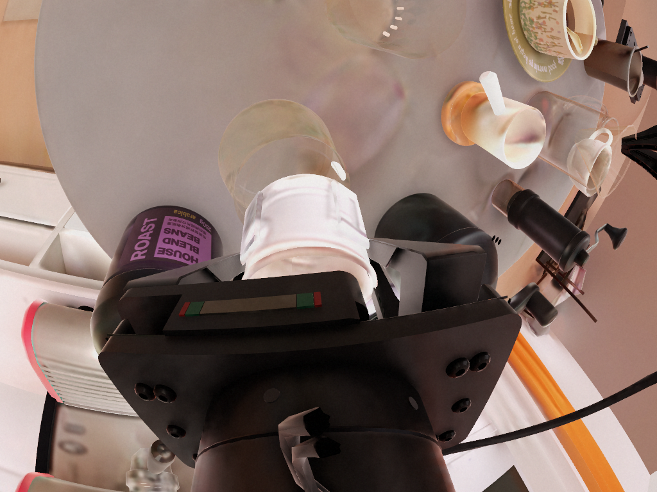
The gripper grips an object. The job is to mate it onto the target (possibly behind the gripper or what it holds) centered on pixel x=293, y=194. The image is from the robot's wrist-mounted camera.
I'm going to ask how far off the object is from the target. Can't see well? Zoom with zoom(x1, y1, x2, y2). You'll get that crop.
zoom(180, 110, 430, 360)
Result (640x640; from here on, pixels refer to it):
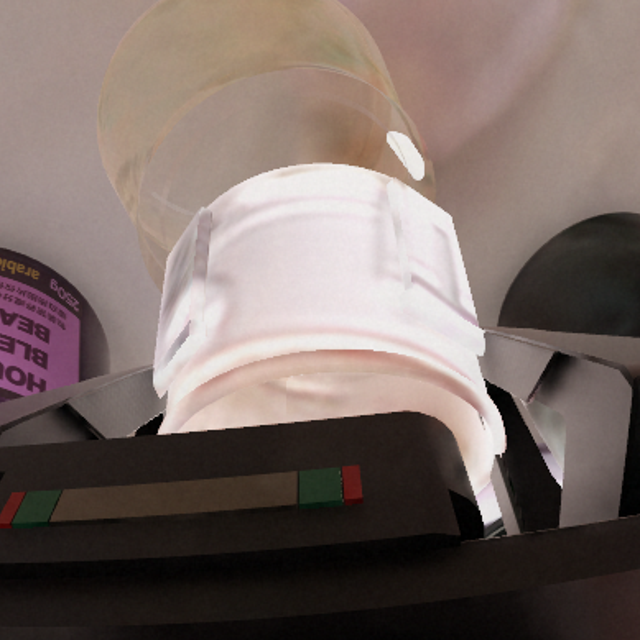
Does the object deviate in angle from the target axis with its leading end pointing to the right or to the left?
Right
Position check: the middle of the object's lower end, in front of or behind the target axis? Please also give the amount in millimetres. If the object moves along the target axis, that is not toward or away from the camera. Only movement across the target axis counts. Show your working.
Leading end at (317, 272), target at (291, 217)
Gap along the axis ≈ 10.1 mm
Pushed straight on, it lands at (307, 251)
Its miss has a component of 37.7 px away from the viewer
Scale that way ≈ 3.58 px/mm
Offset = 37.7 / 3.58 = 10.5 mm
So: 10.5 mm behind
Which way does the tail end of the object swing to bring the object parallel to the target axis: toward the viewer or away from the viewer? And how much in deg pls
8° toward
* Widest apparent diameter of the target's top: 305 px
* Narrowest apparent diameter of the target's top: 263 px
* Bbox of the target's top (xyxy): [136, 68, 435, 341]
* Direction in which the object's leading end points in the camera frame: [-0.10, -0.77, 0.63]
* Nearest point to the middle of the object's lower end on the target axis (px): (300, 237)
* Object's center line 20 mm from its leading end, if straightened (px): (340, 321)
